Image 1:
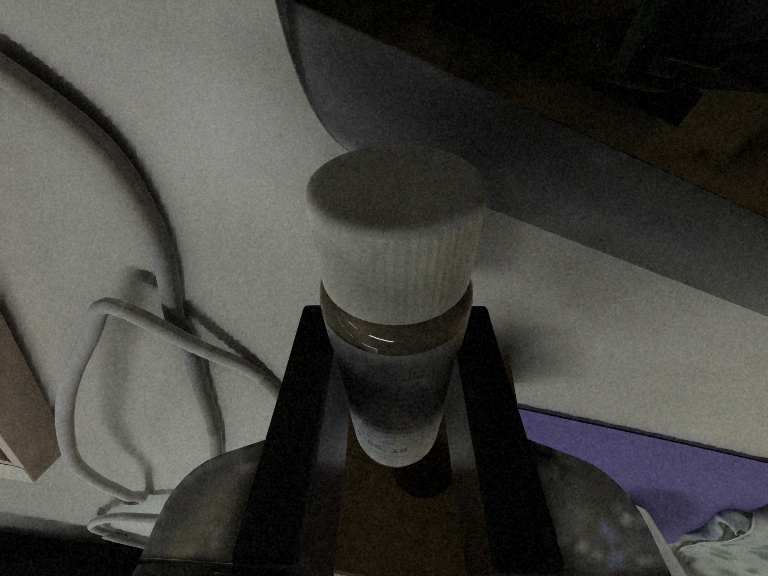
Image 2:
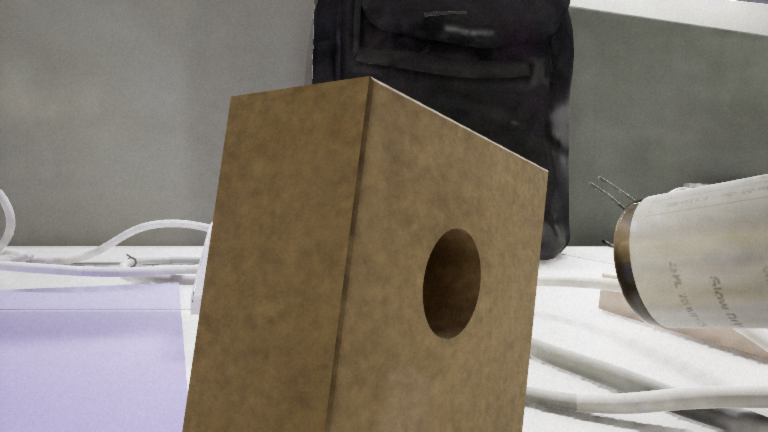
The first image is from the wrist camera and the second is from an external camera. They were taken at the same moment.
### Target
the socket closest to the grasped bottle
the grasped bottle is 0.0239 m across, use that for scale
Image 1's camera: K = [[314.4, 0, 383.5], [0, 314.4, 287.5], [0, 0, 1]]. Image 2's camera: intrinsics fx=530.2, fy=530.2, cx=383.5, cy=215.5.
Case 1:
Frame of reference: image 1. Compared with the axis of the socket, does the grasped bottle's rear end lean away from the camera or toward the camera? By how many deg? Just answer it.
Toward, 16°
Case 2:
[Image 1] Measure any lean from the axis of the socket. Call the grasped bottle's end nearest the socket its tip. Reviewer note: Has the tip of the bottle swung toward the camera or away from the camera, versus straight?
The tip has swung 16° away from the camera.
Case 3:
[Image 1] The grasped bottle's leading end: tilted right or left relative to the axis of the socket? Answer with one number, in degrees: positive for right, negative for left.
-8
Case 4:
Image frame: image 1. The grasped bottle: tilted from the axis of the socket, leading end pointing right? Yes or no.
No
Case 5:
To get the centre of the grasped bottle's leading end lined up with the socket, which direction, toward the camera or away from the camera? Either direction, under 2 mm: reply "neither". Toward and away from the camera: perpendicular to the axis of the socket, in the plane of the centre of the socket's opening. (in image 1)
Away
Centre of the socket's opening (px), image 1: (423, 460)
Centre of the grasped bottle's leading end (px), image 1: (396, 424)
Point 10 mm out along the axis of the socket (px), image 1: (418, 447)
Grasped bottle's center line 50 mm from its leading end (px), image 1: (395, 323)
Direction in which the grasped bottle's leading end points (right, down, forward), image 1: [0.03, 0.68, 0.73]
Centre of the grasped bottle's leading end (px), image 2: (643, 262)
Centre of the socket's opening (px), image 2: (454, 283)
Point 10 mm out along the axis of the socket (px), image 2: (493, 289)
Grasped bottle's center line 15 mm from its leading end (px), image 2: (733, 254)
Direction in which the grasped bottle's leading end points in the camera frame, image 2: [-0.61, 0.16, 0.78]
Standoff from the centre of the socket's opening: 39.6 mm
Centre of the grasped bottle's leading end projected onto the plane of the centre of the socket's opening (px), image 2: (458, 244)
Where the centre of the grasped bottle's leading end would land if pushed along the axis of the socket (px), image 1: (420, 486)
